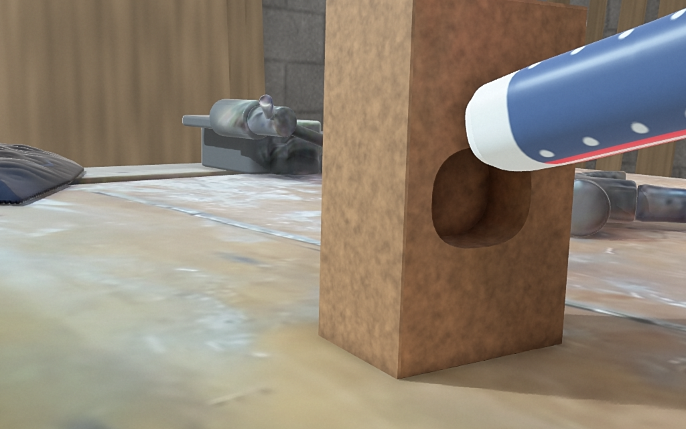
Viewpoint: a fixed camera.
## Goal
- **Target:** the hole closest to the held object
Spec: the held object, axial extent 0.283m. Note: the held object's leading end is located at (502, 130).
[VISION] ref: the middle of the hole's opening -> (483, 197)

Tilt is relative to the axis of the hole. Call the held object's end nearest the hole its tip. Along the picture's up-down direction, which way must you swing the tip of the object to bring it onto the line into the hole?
Upward

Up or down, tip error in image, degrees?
Down 15.3°

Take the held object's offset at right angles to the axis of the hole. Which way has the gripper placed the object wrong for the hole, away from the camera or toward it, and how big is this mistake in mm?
Toward the camera, 6.5 mm.

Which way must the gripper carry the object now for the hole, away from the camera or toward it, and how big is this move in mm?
Away from the camera, 6.5 mm.

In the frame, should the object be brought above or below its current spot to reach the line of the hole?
Below

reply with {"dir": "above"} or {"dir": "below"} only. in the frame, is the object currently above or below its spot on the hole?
{"dir": "above"}
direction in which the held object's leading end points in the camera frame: [-0.54, 0.12, 0.83]
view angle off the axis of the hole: 43.4 degrees
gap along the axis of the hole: 9.8 mm
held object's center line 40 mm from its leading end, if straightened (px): (641, 141)
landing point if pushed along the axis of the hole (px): (475, 128)
